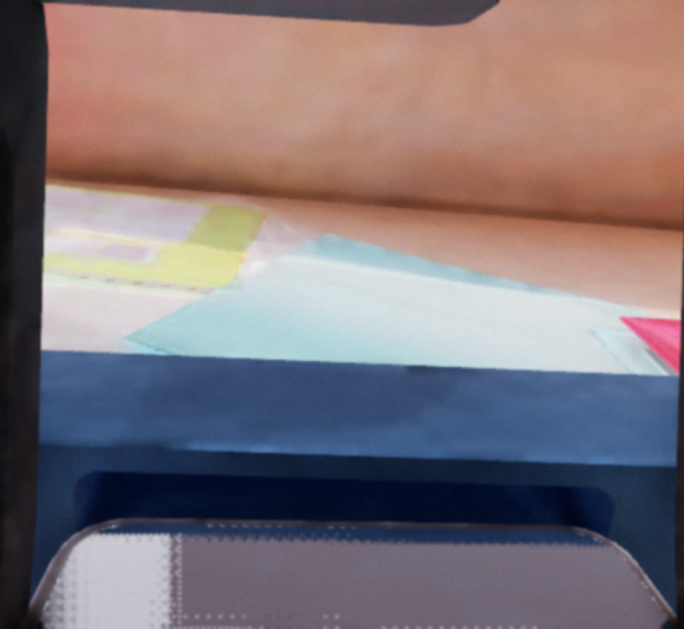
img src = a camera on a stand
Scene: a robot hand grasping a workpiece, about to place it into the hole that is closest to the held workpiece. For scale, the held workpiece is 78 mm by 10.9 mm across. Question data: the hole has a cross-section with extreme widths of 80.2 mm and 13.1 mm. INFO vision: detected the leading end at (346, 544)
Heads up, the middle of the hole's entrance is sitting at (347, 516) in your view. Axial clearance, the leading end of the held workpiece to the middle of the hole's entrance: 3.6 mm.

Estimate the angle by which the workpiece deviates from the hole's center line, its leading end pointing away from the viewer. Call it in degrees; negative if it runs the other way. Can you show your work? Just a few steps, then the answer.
If it were straight, the workpiece would be seen about 40° from end-on
It's seen about 36° from end-on
Its rear end leans 40 - 36 = 4° toward the viewer, so its leading end points away from the viewer
Answer: 4
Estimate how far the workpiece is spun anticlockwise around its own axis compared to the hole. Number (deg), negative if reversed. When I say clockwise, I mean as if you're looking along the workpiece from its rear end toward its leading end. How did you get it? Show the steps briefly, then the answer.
Across its leading end, its midline runs from (101, 540) to (580, 547)
Matched to the hole, that would run from (101, 539) to (580, 548)
So it's rolled about 0°
Answer: 0
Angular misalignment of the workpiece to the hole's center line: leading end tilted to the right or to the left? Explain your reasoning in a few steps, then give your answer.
Leading end at (346, 544)
10 mm back along its center line: (352, 590)
If it were straight, that would be at (350, 594)
The difference has a component of 2.1 px to the right
At about 7.59 px/mm, that's 2.1 / 7.59 = 0.3 mm
Its rear end leans asin(0.3 / 10) = 2° that way, so its leading end points to the left
Answer: left
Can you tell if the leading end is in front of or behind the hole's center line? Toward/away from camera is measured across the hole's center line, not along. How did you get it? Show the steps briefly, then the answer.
Leading end at (346, 544), hole at (347, 516)
Gap along the axis ≈ 3.6 mm
Pushed straight in, it lands at (345, 527)
Its miss has a component of 11.0 px away from the viewer
Scale that way ≈ 5.48 px/mm
Offset = 11.0 / 5.48 = 2.0 mm
Answer: behind
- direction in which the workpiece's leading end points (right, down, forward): [-0.05, -0.30, 0.95]
